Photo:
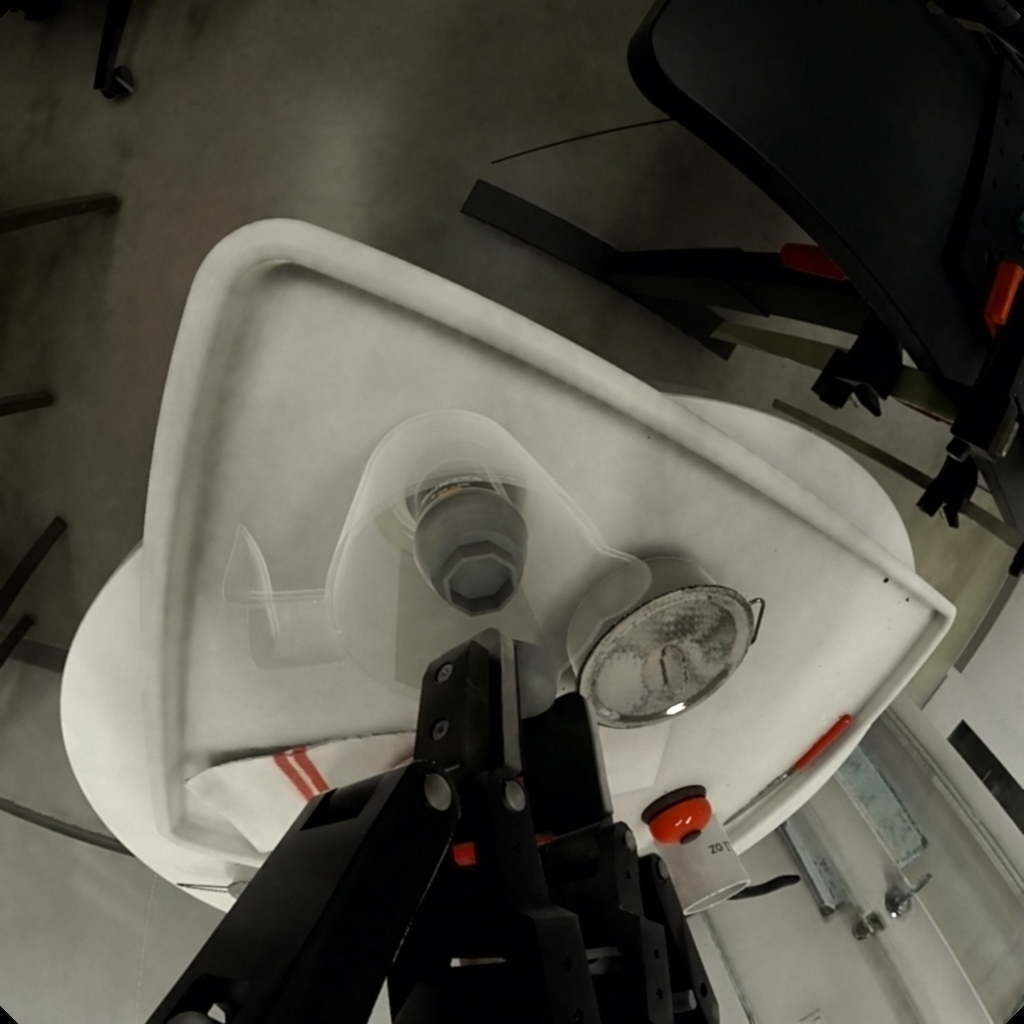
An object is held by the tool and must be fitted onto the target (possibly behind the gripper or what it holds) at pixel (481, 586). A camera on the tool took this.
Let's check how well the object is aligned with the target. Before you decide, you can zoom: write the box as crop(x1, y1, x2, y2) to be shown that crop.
crop(380, 510, 610, 740)
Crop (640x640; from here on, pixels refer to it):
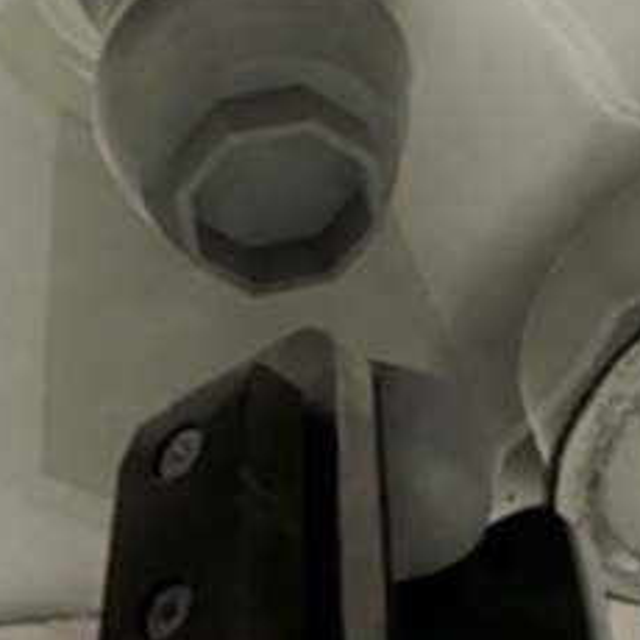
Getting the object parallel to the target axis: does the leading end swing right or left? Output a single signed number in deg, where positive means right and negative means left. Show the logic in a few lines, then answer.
Leading end at [354, 440]
10 mm back along its center line: [342, 528]
If it were straight, that would be at [375, 514]
The difference has a component of 35.4 px left
At about 10.61 px/mm, that's 35.4 / 10.61 = 3.3 mm
Its tail end leans asin(3.3 / 10) = 19° that way, so its leading end points right
Answer: -19
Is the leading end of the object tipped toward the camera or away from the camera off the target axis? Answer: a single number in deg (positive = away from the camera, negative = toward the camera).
-11
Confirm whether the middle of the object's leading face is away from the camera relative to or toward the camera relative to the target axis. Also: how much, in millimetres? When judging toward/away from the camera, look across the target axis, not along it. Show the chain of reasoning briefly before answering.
Leading end at [354, 440], target at [282, 212]
Gap along the axis ≈ 24.7 mm
Pushed straight on, it lands at [312, 285]
Its miss has a component of 78.7 px away from the camera
Scale that way ≈ 7.03 px/mm
Offset = 78.7 / 7.03 = 11.2 mm
Answer: Away, 11.2 mm
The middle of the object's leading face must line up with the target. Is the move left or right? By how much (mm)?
Left, 1.2 mm
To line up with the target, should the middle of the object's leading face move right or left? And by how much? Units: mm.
Left, 1.2 mm
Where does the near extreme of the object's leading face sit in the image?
[322, 356]
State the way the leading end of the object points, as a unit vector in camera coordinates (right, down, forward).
[0.11, -0.66, 0.75]
